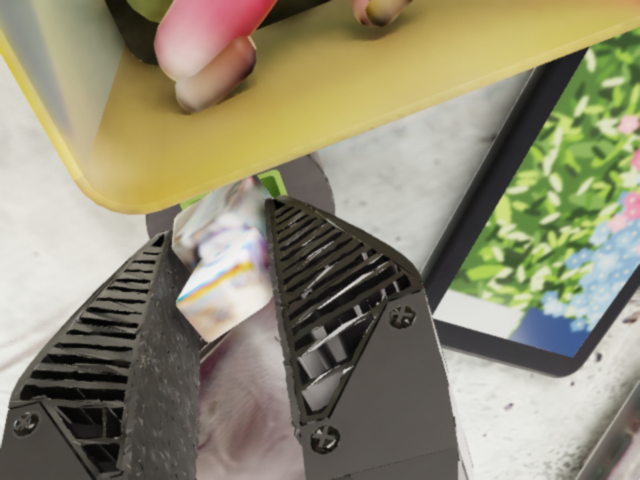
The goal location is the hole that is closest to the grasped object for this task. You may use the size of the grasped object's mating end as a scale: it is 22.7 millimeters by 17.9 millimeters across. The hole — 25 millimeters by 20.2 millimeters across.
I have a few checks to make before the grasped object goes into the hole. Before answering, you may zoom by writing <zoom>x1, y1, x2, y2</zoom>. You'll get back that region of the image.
<zoom>60, 0, 390, 330</zoom>
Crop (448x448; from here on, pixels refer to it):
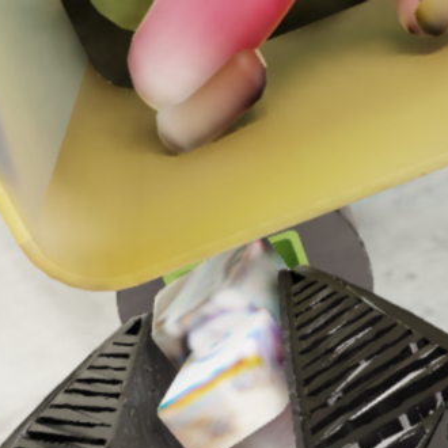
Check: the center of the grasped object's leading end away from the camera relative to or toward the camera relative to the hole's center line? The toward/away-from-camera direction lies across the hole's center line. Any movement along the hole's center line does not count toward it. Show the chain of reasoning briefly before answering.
Leading end at [234, 297], hole at [247, 298]
Gap along the axis ≈ 22.0 mm
Pushed straight in, it lands at [230, 245]
Its miss has a component of 54.6 px toward the camera
Scale that way ≈ 4.42 px/mm
Offset = 54.6 / 4.42 = 12.4 mm
Final answer: toward
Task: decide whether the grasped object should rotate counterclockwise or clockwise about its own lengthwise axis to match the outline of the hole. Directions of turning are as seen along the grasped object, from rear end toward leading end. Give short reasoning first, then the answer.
Across its leading end, its midline runs from [183, 330] to [286, 263]
Matched to the hole, that would run from [176, 318] to [292, 276]
So it's rolled about 14° counterclockwise
Final answer: clockwise
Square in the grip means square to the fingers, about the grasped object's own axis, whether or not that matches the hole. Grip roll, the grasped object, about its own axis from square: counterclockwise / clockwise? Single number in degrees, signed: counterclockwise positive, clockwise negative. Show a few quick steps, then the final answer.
Across its leading end, its midline runs from [183, 330] to [286, 263]
Square in the fingers, that would run from [176, 318] to [292, 276]
So it's rolled about 14° counterclockwise
Final answer: +14
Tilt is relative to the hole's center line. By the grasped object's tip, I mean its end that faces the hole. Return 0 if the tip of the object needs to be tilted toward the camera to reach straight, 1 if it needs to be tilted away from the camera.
0
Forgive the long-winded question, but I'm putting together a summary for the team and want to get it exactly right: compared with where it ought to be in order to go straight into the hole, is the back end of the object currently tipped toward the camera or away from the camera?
Toward
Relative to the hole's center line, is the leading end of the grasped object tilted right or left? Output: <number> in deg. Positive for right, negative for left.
-1
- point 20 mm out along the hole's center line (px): [253, 348]
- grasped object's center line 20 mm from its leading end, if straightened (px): [239, 355]
